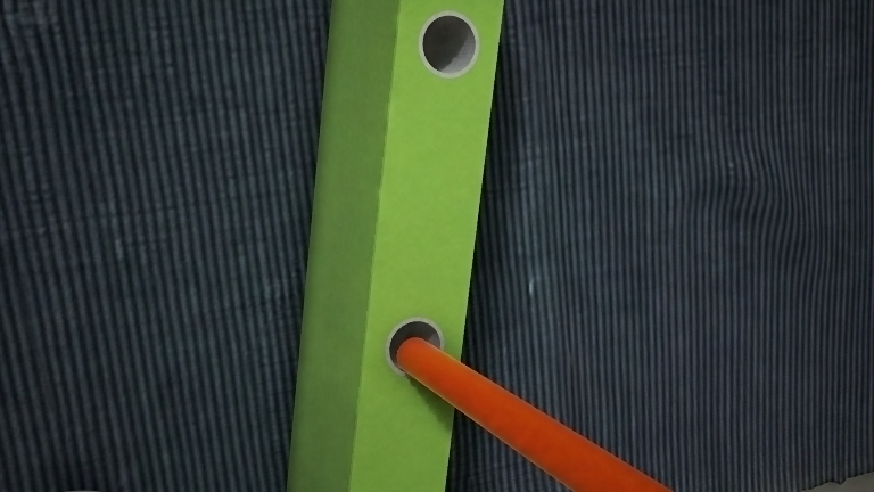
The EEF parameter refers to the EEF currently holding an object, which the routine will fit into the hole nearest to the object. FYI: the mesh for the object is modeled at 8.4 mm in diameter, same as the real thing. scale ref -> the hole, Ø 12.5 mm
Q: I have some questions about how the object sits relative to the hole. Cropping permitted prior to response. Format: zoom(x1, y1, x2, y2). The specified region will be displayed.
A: zoom(360, 290, 480, 410)
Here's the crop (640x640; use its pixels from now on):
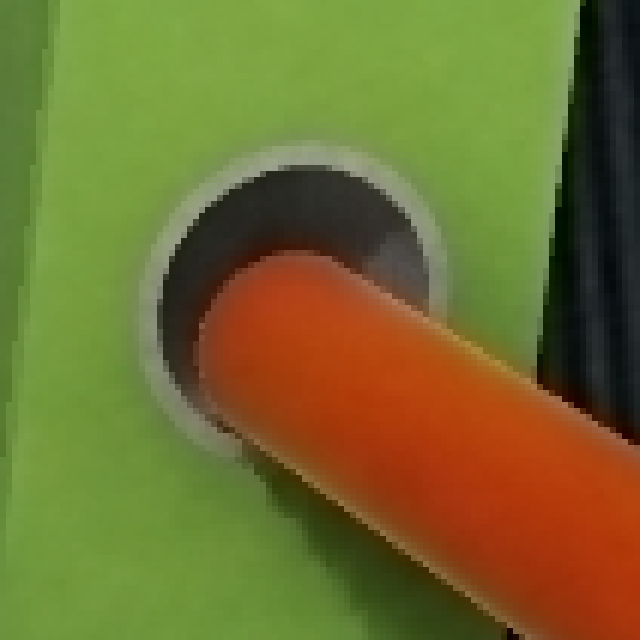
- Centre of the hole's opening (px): (294, 305)
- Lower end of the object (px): (283, 343)
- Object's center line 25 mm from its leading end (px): (542, 516)
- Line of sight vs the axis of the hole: 25.9 degrees
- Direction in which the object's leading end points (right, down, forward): [-0.43, -0.16, 0.89]
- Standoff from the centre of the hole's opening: 1 mm
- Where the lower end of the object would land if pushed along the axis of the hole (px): (274, 336)
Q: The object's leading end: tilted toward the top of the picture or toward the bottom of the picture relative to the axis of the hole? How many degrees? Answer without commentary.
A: Down, 0.8 degrees
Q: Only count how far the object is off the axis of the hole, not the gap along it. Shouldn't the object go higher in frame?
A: Yes
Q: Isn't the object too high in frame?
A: No
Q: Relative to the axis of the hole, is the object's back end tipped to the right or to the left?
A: Right
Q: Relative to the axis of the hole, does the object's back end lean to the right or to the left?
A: Right
